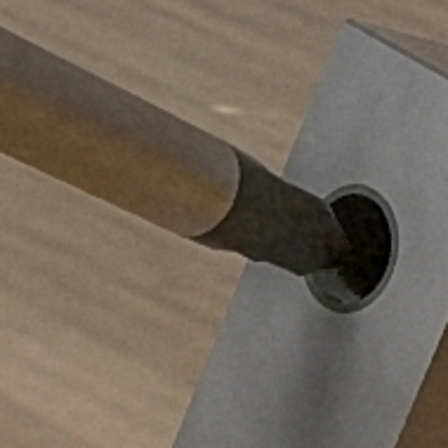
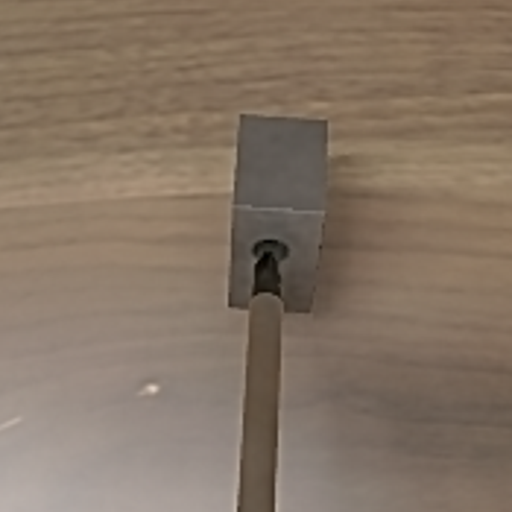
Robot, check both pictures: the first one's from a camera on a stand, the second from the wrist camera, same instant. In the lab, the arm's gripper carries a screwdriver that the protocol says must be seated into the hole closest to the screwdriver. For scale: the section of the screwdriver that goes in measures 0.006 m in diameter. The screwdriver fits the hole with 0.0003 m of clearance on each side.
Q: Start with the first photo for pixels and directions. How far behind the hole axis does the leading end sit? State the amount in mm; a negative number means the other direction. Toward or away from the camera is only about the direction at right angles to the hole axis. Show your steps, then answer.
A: The first photo: leading end at (340, 255), hole at (349, 249)
The second photo: leading end at (268, 253), hole at (270, 250)
Let g be the gap along the axis, d the offset away from the first photo's camera, and s the offset downward in the first photo
s ≈ 0.5 mm
In the first photo it looks 0.4 mm out along the axis: 0.67 g + 0.74 d = 0.4
In the second photo it looks -0.2 mm across the axis (right is positive): -0.97 d + 0.25 s = -0.2
Solving: g = 0.2 mm, d = 0.3 mm
=> 0.3
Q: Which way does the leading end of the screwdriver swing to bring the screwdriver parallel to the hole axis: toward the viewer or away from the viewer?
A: Toward
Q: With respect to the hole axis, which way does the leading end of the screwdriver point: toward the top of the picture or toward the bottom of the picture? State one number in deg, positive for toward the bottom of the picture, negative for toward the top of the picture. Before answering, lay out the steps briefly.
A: Leading end at (340, 255)
20 mm back along its center line: (130, 155)
If it were straight, that would be at (104, 210)
The difference has a component of 59.1 px toward the top of the picture
At about 18.11 px/mm, that's 59.1 / 18.11 = 3.3 mm
Its back end leans asin(3.3 / 20) = 9° that way, so its leading end points toward the bottom of the picture
=> 9
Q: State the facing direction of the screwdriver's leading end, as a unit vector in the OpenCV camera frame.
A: [0.57, 0.17, 0.80]
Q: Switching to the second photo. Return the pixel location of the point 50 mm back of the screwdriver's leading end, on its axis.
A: (257, 459)
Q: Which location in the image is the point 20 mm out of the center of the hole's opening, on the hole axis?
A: (265, 337)
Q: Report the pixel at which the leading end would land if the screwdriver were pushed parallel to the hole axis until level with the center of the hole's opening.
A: (268, 252)
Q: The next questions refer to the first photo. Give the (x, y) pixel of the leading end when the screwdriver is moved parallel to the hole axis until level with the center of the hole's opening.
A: (343, 256)
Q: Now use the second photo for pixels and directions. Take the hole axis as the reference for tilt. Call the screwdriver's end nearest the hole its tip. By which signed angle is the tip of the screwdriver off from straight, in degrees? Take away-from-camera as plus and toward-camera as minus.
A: +10°
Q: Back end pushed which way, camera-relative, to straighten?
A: Away from the camera.
